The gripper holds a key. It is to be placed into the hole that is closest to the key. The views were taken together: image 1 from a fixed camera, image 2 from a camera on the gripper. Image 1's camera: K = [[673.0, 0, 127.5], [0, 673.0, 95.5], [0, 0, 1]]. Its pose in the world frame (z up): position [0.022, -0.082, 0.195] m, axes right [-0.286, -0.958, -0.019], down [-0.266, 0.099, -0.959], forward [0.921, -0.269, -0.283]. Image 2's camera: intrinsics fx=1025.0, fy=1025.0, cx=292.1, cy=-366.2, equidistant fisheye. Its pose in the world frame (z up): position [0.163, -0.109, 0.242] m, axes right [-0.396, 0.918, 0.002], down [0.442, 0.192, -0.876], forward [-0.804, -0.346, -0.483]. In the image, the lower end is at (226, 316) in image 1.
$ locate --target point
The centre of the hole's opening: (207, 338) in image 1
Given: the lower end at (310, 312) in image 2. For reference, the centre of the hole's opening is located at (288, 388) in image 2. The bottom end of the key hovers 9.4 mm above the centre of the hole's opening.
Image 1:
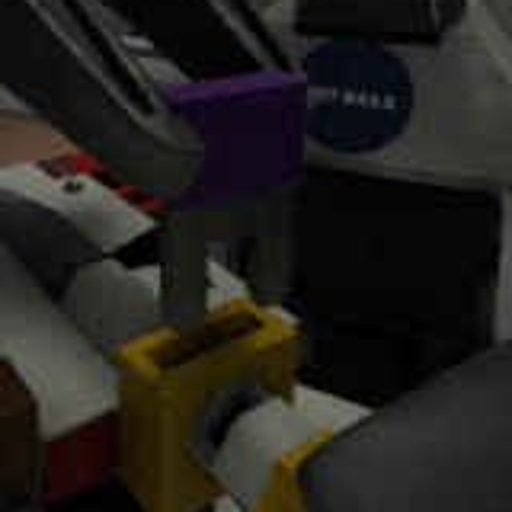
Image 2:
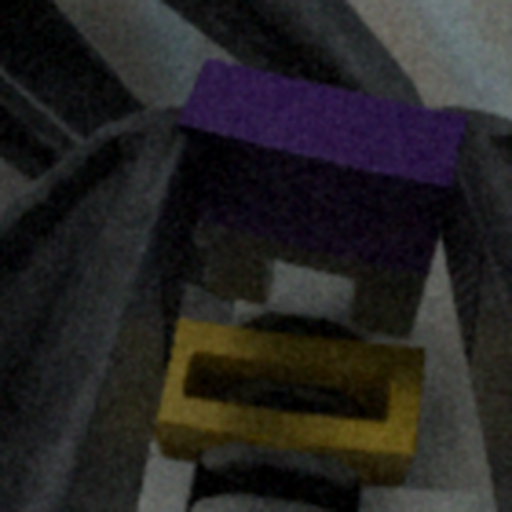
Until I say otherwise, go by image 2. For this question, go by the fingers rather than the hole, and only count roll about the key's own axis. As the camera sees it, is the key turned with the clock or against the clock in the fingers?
with

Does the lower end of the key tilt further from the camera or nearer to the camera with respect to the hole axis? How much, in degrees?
0°

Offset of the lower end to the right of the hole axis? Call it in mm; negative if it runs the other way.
2.5

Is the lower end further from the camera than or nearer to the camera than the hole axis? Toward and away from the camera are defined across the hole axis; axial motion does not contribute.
Further

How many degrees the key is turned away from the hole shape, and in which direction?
8° clockwise

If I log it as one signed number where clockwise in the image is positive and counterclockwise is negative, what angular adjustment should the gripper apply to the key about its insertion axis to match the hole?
-8°

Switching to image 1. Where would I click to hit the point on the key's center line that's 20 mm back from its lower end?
(228, 213)

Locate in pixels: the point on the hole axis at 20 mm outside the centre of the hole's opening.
(208, 243)

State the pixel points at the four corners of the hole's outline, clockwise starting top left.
(143, 352), (245, 308), (267, 324), (162, 371)

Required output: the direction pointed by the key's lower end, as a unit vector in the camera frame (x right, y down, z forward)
[0.03, 0.96, 0.29]

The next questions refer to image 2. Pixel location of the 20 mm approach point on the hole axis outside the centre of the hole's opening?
(287, 331)

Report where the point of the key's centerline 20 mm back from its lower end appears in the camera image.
(316, 238)

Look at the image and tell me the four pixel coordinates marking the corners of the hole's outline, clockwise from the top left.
(192, 351), (393, 376), (388, 422), (182, 396)

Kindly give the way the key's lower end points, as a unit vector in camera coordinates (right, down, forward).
[-0.01, 0.88, 0.48]

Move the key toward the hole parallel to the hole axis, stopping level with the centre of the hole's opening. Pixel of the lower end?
(309, 339)

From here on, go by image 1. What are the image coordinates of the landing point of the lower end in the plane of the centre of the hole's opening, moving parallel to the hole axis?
(225, 362)

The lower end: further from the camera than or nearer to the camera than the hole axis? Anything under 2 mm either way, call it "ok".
Nearer
